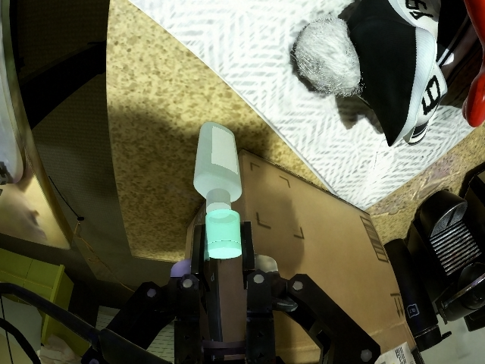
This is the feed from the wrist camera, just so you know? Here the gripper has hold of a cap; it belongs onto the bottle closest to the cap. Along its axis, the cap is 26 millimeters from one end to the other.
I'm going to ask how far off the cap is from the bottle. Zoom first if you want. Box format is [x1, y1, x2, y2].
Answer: [160, 150, 270, 260]
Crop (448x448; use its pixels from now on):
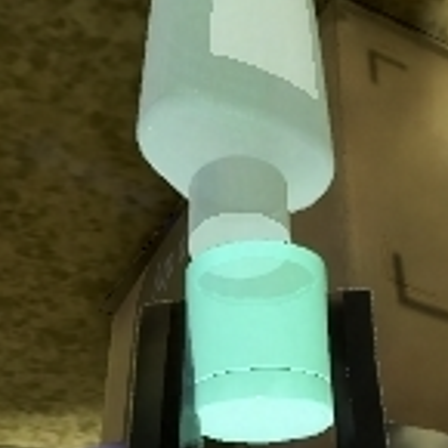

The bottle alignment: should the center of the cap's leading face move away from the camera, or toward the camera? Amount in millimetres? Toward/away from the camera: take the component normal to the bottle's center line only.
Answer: 3.5 mm away

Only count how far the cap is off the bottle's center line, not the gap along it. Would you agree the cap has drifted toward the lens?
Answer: Yes

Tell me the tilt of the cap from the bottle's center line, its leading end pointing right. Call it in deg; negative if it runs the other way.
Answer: 0

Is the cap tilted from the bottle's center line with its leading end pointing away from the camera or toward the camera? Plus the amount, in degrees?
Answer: 13° toward

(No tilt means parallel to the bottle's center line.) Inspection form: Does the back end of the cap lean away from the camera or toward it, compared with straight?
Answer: The back end leans 13° away from the camera.

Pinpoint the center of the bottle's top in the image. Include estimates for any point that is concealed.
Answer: [239, 246]

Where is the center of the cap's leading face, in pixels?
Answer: [255, 271]

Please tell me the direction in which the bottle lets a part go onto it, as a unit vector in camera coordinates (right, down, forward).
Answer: [-0.08, -0.68, 0.73]

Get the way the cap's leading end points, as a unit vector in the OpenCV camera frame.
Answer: [-0.08, -0.82, 0.57]

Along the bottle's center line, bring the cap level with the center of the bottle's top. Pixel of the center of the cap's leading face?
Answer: [254, 232]

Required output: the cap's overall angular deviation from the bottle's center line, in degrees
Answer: 13
